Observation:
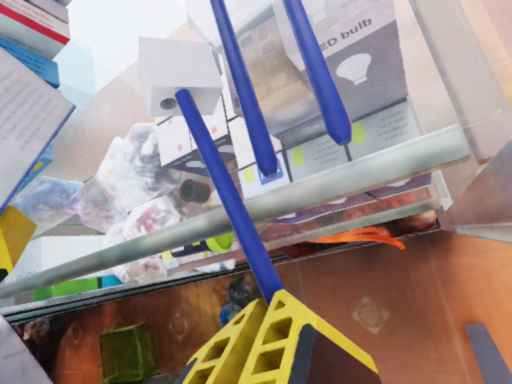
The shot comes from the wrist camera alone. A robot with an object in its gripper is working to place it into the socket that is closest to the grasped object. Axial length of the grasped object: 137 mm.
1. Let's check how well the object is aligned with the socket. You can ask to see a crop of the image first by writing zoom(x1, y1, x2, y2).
zoom(110, 50, 220, 160)
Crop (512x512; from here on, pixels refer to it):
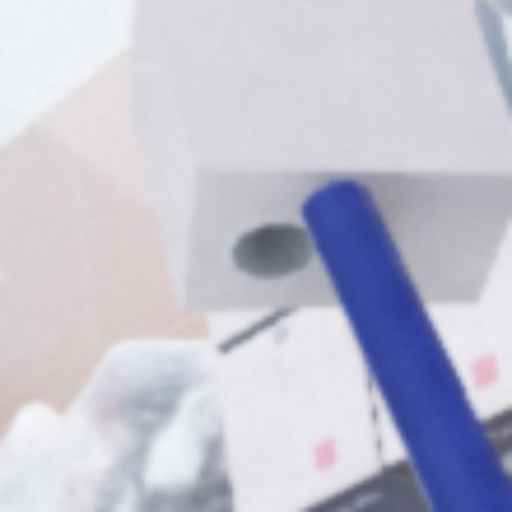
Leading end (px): (335, 204)
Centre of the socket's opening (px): (273, 251)
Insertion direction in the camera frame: [-0.31, -0.90, 0.30]
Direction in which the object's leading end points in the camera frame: [-0.43, -0.89, 0.17]
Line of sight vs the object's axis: 58 degrees
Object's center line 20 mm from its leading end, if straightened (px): (380, 359)
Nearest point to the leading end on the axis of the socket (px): (277, 265)
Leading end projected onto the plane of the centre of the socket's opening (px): (330, 190)
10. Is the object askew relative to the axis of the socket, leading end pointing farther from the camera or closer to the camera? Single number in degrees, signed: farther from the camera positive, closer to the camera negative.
-6
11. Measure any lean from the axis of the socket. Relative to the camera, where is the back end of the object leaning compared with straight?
Away from the camera
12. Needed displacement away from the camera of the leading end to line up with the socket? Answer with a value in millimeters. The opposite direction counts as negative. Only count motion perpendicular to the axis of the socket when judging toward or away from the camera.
+8.0
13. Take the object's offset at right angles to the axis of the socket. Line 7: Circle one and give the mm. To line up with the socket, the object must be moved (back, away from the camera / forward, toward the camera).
Back, away from the camera, 8.0 mm
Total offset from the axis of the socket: 11.1 mm
